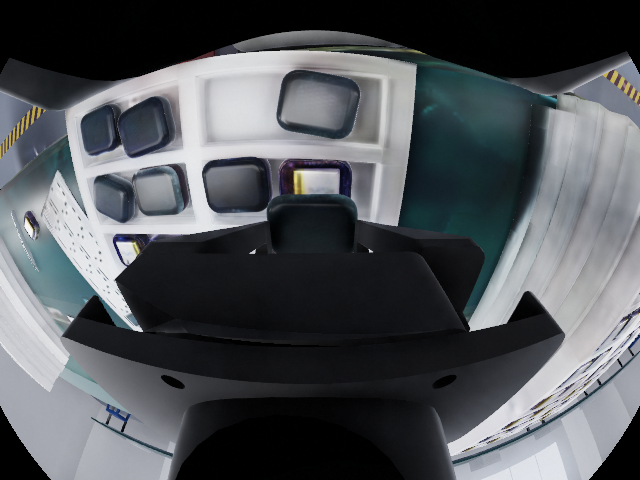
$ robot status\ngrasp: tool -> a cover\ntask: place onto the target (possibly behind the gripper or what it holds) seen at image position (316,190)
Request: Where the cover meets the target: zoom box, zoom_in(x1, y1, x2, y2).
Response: zoom_in(240, 120, 390, 270)
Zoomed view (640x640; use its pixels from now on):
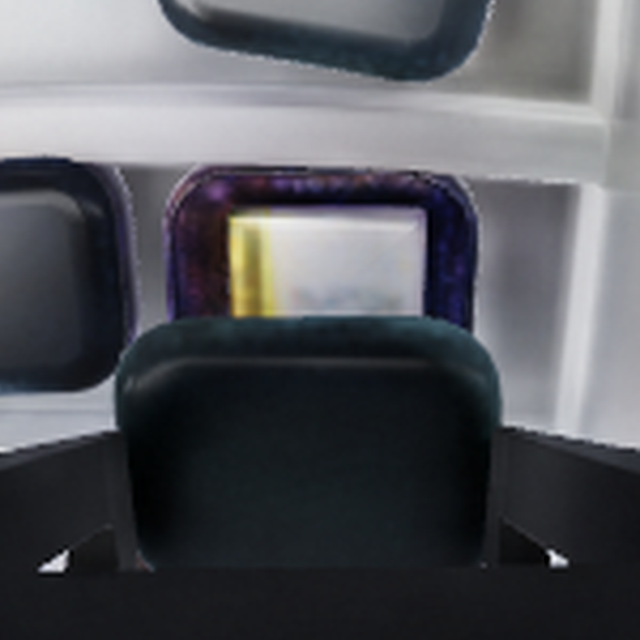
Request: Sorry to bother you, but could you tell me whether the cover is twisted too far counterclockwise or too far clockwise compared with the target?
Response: Counterclockwise
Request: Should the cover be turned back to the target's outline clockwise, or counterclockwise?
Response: clockwise
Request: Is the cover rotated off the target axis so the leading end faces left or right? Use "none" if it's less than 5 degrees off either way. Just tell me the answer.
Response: none
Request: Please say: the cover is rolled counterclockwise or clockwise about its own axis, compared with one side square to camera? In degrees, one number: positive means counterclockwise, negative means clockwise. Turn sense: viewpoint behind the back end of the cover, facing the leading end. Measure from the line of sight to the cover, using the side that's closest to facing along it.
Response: 9
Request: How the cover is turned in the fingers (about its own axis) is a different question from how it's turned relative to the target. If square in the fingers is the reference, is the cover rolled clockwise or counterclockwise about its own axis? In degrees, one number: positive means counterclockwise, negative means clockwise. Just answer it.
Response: 1
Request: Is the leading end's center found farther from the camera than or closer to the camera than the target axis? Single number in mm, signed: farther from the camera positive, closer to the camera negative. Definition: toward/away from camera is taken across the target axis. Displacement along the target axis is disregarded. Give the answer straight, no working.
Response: 9
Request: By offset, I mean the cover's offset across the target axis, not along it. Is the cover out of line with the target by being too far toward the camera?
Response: No
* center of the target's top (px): (325, 299)
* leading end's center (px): (308, 464)
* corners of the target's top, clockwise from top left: (225, 211), (428, 214), (420, 383), (230, 379)
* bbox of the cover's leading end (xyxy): [102, 315, 507, 594]
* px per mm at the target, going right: 6.8
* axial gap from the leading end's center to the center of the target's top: 36 mm
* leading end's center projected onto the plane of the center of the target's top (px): (318, 351)
